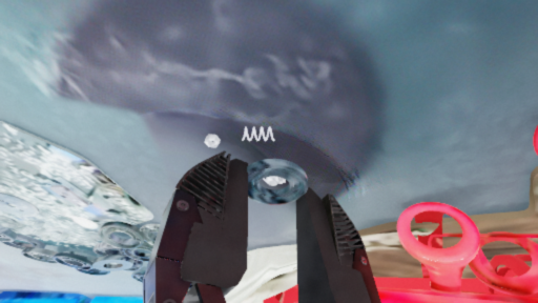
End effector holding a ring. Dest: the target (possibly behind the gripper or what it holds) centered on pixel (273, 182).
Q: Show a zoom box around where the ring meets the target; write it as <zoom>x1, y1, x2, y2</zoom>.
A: <zoom>200, 150, 310, 260</zoom>
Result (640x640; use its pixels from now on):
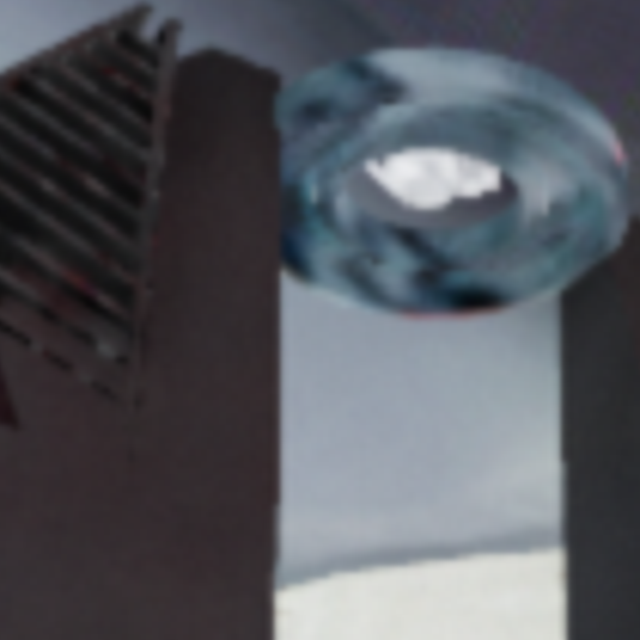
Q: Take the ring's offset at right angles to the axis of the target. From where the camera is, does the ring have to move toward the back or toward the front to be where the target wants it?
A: back
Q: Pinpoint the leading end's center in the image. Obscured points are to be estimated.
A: (432, 176)
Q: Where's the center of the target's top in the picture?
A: (426, 187)
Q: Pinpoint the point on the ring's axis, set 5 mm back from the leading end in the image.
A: (431, 209)
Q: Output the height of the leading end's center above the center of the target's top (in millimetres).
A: 2.7
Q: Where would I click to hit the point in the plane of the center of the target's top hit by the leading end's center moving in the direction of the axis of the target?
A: (432, 158)
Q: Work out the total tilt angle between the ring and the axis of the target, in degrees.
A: 1
